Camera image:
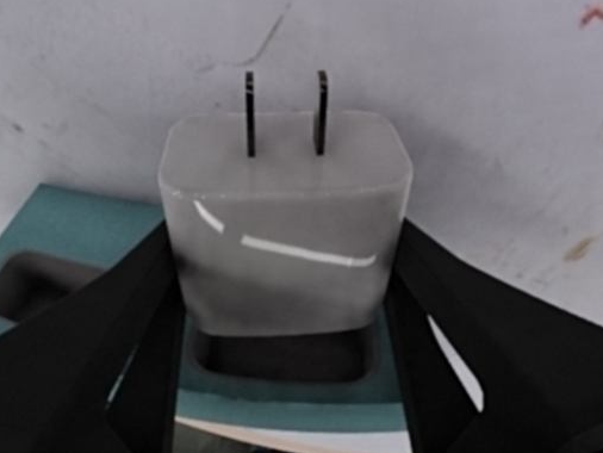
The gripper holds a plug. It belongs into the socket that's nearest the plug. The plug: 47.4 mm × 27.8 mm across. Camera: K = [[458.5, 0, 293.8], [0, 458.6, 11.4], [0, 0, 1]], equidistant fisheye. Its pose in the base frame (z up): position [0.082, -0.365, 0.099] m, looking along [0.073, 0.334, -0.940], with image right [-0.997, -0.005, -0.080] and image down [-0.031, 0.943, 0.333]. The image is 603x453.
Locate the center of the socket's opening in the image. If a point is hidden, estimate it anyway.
(284, 336)

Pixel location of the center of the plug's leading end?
(283, 294)

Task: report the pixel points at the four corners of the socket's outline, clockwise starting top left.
(208, 288), (370, 298), (374, 383), (186, 369)

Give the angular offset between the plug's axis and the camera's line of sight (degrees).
35.7

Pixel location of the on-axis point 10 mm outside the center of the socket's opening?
(283, 318)

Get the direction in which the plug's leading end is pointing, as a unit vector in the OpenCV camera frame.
[-0.02, 0.95, 0.32]

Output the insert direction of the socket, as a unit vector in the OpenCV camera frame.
[0.00, 0.94, 0.33]

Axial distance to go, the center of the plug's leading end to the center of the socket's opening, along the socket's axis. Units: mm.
18 mm

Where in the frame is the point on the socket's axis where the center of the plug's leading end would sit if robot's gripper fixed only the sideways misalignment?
(283, 302)

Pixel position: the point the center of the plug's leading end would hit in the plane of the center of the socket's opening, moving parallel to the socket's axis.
(284, 329)

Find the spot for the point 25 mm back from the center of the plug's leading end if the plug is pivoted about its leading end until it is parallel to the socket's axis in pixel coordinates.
(282, 232)

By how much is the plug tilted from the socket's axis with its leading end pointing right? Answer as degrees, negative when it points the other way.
-1.0

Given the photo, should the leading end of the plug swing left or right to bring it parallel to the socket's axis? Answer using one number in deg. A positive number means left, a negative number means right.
-1.0

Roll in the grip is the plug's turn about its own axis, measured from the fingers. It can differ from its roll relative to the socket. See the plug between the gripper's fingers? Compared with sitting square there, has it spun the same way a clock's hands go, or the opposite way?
It has spun the opposite way to a clock's hands, by 1.7°.

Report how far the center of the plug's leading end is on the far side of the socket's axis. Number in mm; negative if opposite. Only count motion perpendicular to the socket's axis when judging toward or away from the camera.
3

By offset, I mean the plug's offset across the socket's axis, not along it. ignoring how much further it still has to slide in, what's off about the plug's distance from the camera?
it's too far

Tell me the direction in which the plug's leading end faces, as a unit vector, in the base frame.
[0.02, 1.00, 0.01]

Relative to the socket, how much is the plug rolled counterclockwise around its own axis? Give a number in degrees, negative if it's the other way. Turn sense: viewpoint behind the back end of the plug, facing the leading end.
8.8

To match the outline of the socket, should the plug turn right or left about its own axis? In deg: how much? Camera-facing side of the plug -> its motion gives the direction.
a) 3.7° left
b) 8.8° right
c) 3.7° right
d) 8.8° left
d

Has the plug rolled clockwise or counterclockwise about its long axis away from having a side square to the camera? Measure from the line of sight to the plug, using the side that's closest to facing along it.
counterclockwise

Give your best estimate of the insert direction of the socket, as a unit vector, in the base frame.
[0.00, 1.00, 0.00]

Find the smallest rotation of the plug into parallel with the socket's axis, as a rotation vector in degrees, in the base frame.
[-1, 0, 1]
